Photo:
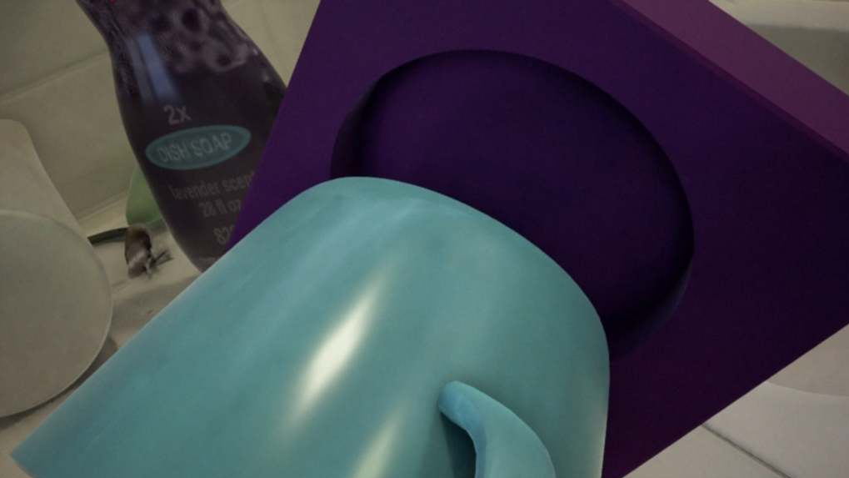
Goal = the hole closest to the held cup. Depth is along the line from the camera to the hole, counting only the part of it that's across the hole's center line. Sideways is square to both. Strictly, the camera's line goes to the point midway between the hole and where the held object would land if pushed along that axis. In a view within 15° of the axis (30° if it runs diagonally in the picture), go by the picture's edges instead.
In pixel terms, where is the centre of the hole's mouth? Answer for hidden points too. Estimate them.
(497, 230)

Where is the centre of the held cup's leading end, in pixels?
(452, 279)

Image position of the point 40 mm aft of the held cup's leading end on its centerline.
(353, 462)

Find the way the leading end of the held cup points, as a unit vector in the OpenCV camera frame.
[0.45, -0.79, 0.41]

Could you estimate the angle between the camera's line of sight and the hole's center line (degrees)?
40 degrees

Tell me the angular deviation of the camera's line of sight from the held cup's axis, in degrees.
68 degrees

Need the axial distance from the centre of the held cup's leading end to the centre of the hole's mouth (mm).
16.6 mm

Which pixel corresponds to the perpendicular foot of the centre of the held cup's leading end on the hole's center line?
(470, 277)

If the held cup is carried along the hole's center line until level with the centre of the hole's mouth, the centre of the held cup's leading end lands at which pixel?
(480, 232)

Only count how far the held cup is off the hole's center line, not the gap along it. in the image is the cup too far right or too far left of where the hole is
too far left

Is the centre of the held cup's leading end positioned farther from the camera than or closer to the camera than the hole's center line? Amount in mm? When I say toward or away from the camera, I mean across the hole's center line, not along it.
Farther, 2.9 mm

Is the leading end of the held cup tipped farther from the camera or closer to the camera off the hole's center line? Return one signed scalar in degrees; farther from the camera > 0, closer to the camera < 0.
-23

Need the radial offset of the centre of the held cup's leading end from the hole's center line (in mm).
4.0 mm
